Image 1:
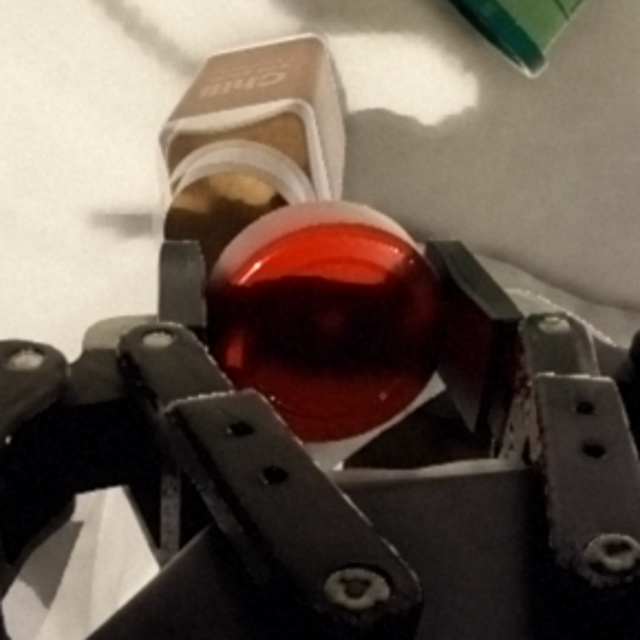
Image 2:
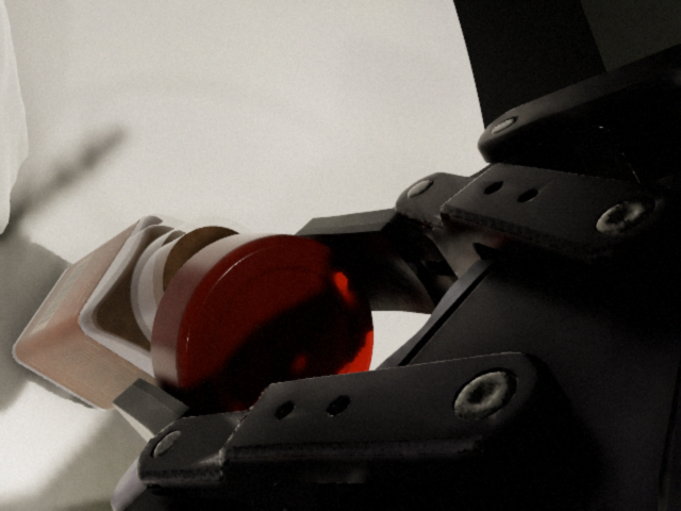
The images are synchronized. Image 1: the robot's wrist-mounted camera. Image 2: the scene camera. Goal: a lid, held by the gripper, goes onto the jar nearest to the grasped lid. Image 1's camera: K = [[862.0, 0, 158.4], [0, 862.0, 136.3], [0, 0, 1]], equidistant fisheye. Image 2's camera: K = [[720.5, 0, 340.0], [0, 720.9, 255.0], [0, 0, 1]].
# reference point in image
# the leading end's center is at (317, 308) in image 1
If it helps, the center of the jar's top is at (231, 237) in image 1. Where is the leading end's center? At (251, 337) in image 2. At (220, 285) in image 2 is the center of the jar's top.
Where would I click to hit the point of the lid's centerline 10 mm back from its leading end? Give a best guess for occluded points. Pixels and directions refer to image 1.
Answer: (327, 330)

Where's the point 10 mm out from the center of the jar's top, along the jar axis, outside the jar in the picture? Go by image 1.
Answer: (224, 257)

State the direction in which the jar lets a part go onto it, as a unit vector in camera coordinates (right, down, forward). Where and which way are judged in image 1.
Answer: [0.23, -0.34, 0.91]

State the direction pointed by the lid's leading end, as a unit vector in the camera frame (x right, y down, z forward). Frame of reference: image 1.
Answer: [0.00, -0.21, 0.98]

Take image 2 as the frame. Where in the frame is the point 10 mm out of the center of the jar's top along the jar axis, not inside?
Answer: (239, 277)

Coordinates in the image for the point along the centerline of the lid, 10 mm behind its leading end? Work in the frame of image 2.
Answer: (274, 343)

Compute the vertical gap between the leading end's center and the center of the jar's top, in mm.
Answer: 36.2 mm

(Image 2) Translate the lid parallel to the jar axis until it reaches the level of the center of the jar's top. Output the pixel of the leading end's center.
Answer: (177, 356)

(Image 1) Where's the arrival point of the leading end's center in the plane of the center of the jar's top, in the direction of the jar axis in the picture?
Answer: (327, 226)

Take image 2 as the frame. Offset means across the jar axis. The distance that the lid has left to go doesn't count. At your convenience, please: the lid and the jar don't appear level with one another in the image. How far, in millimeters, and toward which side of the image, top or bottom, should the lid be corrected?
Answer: Toward the top, 14.0 mm

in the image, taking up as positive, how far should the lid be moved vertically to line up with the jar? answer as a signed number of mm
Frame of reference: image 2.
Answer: +14.0 mm

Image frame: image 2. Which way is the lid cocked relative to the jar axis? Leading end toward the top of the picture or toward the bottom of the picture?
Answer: Up

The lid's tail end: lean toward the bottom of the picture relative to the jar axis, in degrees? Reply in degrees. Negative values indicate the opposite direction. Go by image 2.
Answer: +13

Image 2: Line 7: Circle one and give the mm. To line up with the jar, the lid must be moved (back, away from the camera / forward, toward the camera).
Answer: Back, away from the camera, 18.1 mm

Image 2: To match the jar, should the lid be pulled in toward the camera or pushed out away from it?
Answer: Pushed out

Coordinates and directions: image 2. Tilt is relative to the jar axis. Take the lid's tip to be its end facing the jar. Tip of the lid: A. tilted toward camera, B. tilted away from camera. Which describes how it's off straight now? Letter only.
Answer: B

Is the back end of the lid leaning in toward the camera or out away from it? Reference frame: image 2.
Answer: toward

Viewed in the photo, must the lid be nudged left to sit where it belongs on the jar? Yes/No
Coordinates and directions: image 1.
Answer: Yes

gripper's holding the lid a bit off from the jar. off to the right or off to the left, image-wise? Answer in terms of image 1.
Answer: to the right
